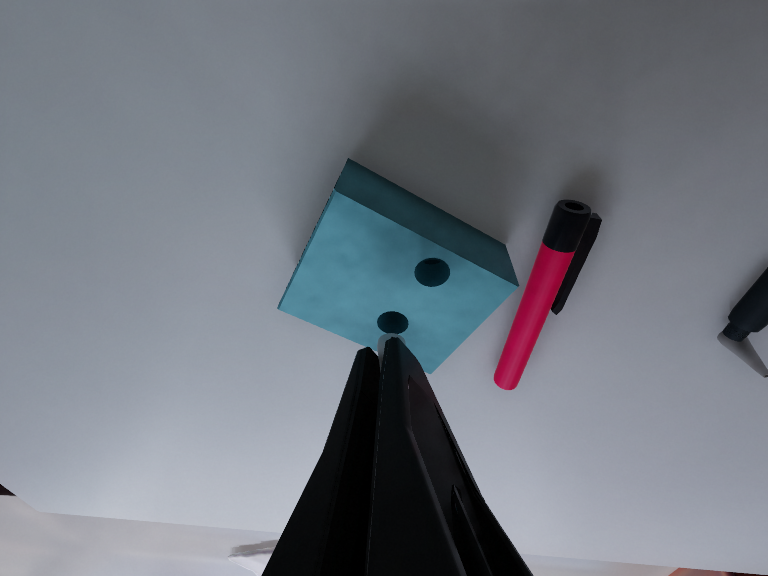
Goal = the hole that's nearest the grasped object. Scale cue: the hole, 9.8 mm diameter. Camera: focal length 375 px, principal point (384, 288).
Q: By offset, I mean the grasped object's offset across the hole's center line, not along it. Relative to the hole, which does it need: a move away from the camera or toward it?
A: away
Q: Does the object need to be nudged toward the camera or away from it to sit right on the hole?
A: Away from it
